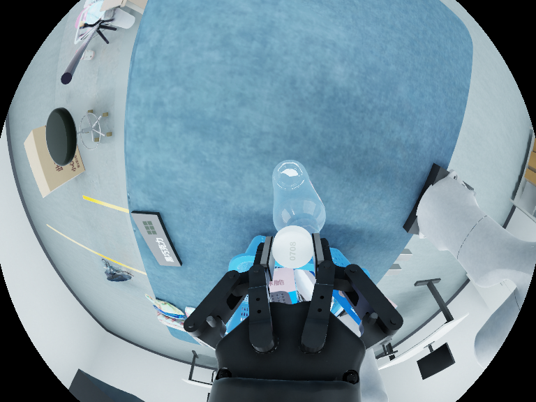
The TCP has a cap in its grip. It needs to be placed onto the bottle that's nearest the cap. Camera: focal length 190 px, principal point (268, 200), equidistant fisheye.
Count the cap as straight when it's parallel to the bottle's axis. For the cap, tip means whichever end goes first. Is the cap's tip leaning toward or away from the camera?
It's leaning away from the camera.

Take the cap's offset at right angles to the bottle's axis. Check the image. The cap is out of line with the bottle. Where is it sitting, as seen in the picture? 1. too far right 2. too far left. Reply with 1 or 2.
2

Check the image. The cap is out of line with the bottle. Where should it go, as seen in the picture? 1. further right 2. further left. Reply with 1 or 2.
1

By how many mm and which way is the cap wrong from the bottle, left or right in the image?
11 mm left

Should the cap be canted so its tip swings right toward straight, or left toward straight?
Left

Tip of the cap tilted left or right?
Right

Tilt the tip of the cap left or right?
Left
